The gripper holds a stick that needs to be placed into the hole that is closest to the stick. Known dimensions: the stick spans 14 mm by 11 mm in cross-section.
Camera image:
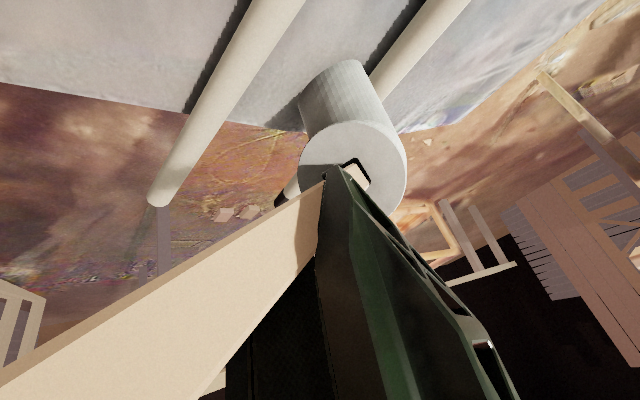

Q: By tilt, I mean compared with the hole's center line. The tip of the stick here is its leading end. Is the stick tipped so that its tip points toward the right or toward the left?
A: Its tip points toward the right.

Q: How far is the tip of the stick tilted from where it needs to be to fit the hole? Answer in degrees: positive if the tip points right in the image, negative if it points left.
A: +2.4°

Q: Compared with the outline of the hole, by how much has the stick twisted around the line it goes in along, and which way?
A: Anticlockwise, 4.0°.

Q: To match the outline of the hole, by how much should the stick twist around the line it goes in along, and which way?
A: Clockwise, 4.0°.

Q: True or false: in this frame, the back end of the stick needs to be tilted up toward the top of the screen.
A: False

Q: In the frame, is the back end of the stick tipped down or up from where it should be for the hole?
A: up

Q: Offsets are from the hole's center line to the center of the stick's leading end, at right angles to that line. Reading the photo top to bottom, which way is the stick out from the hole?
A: Toward the bottom

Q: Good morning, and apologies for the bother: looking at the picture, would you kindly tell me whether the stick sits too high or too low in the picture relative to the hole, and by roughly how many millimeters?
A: Too low, by 1.1 mm

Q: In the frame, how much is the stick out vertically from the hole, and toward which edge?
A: 1.1 mm, toward the bottom edge
